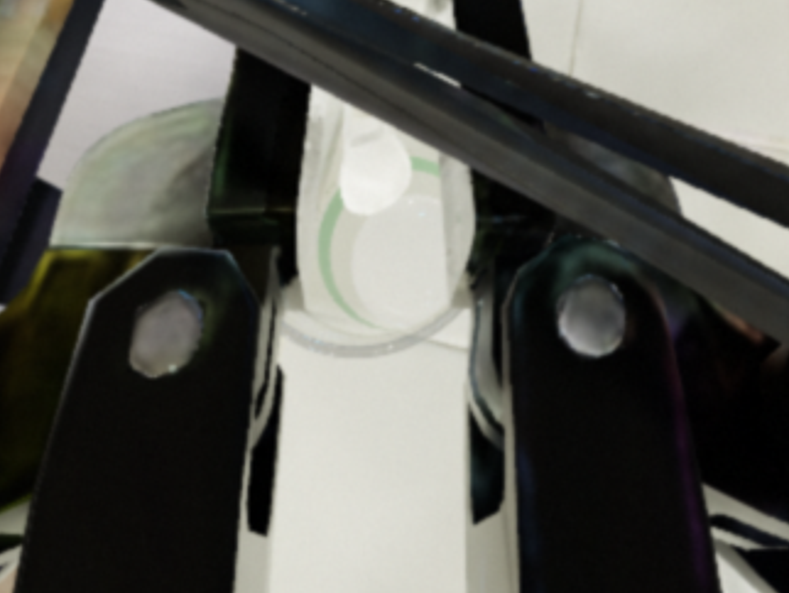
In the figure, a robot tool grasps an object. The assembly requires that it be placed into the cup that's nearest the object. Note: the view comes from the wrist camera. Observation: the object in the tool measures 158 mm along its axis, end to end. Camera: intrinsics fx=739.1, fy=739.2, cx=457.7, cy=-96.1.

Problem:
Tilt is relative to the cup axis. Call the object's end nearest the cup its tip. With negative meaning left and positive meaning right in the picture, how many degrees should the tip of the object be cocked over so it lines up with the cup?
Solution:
12°
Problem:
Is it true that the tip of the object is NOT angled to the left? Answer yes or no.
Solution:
no
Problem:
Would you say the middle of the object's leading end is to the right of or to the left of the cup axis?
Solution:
Right
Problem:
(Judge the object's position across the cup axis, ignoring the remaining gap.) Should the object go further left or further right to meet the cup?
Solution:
left
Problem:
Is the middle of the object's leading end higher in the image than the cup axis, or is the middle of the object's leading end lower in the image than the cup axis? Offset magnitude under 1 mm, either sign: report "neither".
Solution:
Lower
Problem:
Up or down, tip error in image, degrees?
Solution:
Up 2°
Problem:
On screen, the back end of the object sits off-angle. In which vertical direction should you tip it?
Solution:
Up
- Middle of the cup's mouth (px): (367, 192)
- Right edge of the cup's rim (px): (501, 188)
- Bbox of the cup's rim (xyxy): [235, 66, 500, 346]
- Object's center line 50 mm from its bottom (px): (366, 158)
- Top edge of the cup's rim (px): (376, 66)
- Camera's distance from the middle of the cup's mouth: 26.7 cm
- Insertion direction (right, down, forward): [0.09, 0.59, 0.80]
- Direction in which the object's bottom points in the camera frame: [-0.13, 0.56, 0.82]
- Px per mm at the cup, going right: 3.0
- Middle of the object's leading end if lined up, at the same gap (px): (333, 142)
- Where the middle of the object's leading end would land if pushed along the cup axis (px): (392, 252)
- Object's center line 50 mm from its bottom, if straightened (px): (315, 151)
